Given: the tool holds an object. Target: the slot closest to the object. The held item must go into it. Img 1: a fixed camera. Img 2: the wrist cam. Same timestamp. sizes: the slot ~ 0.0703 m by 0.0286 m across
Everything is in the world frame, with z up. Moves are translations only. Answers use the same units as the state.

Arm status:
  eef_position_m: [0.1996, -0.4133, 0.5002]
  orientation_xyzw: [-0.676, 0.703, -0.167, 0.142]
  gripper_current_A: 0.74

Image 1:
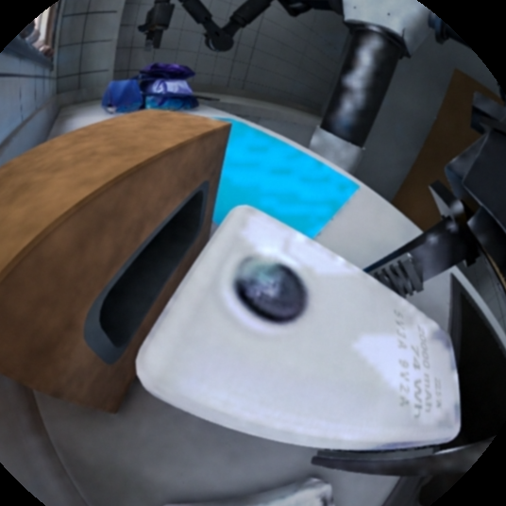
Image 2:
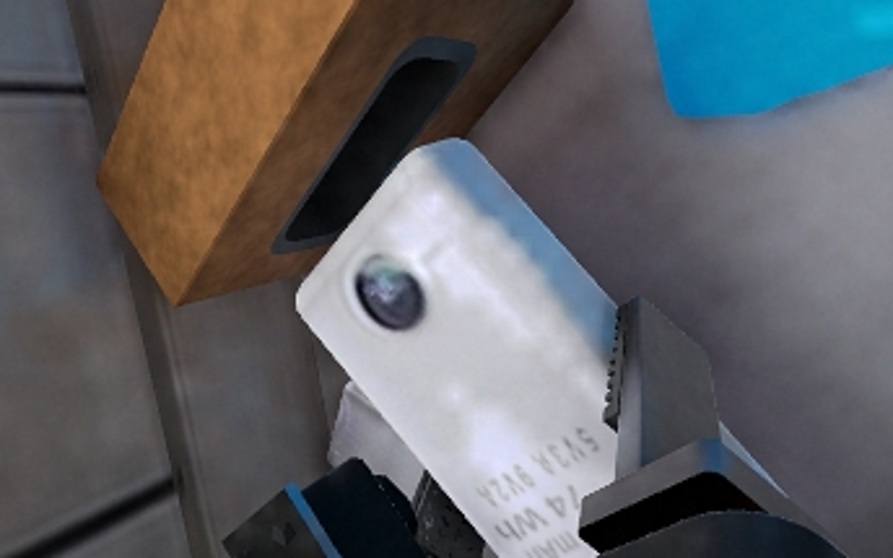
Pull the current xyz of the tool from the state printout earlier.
[0.1996, -0.4133, 0.5002]
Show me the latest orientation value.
[-0.676, 0.703, -0.167, 0.142]
